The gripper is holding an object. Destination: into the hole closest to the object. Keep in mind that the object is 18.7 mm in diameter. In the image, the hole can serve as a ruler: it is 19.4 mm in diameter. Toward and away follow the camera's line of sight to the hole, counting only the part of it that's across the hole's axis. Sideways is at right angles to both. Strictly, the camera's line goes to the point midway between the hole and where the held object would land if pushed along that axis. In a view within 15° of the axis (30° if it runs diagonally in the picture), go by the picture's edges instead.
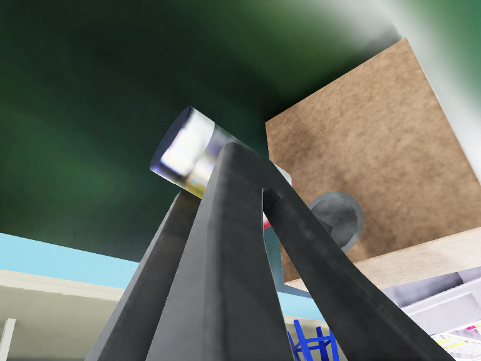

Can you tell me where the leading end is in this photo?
[271, 201]
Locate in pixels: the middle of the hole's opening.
[329, 223]
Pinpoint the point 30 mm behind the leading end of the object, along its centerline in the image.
[182, 145]
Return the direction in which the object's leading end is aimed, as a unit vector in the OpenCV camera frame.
[0.78, 0.50, 0.37]
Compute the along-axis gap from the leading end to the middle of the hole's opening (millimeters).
30.8 mm
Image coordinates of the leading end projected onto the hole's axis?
[276, 191]
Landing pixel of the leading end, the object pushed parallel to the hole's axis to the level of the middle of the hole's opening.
[325, 232]
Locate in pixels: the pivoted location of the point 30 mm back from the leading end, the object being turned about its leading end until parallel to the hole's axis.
[192, 156]
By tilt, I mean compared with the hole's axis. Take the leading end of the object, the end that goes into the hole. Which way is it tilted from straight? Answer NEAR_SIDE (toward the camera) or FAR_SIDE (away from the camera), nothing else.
NEAR_SIDE
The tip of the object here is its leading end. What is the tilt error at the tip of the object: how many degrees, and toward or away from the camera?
18.8° toward the camera
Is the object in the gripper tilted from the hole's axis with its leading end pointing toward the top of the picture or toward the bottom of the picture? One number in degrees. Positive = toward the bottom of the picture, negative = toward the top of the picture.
2.0
